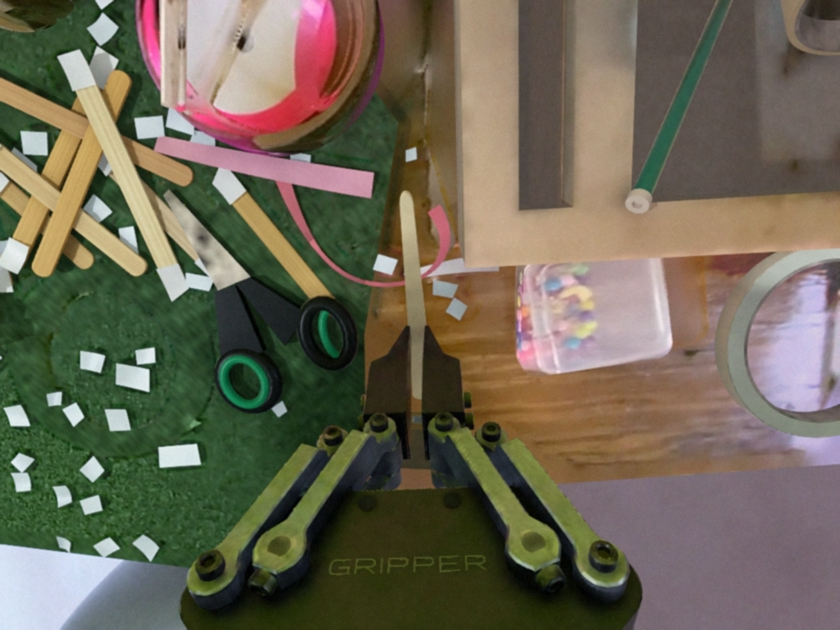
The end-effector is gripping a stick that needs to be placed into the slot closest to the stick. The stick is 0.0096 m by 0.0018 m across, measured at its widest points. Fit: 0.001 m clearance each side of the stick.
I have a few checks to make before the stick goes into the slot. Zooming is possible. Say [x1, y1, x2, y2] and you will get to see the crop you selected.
[360, 330, 460, 430]
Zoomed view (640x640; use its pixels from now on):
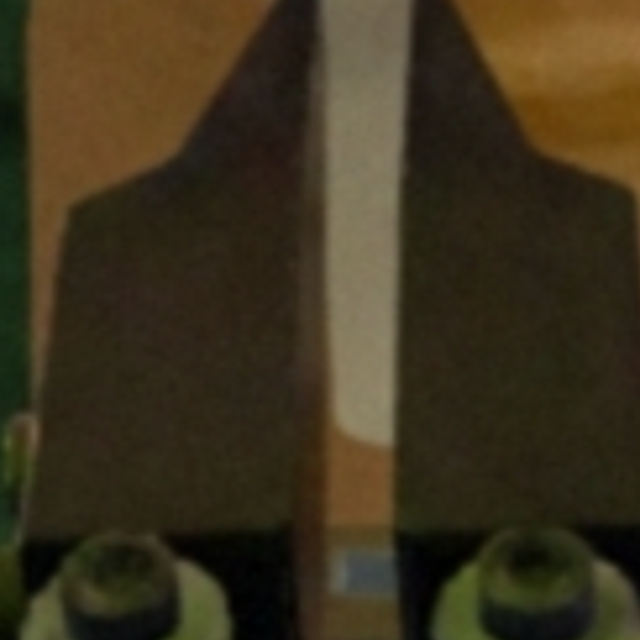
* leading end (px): [404, 437]
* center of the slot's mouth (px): [417, 574]
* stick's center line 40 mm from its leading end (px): [373, 77]
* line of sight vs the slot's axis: 38°
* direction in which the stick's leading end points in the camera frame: [0.05, 0.70, 0.72]
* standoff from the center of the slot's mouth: 14 mm
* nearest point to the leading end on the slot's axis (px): [406, 457]
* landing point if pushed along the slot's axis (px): [414, 554]
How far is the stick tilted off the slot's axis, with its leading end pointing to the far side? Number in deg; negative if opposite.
+5
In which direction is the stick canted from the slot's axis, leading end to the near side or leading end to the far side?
far side
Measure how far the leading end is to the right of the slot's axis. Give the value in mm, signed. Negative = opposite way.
0
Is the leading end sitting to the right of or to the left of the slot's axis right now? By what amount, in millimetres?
0 mm
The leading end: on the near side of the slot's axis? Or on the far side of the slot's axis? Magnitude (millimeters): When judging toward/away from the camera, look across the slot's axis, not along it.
far side, 2 mm
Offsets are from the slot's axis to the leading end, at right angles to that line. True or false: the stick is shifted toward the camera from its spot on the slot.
False
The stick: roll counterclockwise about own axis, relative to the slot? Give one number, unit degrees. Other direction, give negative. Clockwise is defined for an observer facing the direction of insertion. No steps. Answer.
+6
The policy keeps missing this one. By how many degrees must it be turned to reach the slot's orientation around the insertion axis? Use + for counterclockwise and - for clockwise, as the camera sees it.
-6°
